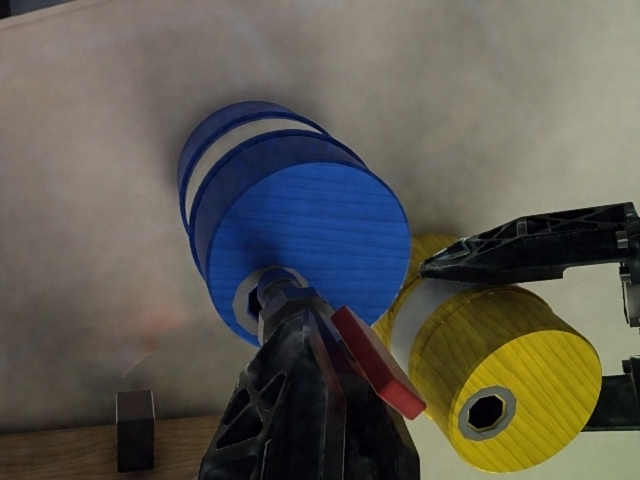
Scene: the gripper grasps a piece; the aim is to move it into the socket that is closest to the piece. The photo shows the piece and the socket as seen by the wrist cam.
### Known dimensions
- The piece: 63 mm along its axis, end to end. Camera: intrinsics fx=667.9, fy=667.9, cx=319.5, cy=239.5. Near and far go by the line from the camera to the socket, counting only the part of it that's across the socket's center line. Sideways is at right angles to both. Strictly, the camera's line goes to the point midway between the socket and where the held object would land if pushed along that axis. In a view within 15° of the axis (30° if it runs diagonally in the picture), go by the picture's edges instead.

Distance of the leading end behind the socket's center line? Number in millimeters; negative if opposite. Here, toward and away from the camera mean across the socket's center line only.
-6.3
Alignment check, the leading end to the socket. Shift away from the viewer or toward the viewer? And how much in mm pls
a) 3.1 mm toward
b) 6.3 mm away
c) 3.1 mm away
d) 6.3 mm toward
b
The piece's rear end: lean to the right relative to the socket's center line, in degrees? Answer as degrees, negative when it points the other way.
1
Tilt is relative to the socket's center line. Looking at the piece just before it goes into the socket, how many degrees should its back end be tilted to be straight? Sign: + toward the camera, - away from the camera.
+6°
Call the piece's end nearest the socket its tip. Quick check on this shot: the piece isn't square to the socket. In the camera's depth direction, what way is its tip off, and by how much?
Toward the camera, 6°
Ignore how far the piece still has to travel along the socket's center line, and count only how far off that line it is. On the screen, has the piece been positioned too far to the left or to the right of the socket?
It has been positioned too far to the right.
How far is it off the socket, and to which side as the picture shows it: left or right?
2.9 mm to the right
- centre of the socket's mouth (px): (272, 302)
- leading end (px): (274, 283)
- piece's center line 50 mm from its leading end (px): (338, 399)
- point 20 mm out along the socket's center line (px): (289, 336)
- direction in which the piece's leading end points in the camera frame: [-0.33, -0.44, 0.84]
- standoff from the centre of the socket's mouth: 2.2 mm
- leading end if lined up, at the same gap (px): (274, 305)
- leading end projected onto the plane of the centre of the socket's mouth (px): (272, 279)
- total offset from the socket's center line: 6.9 mm
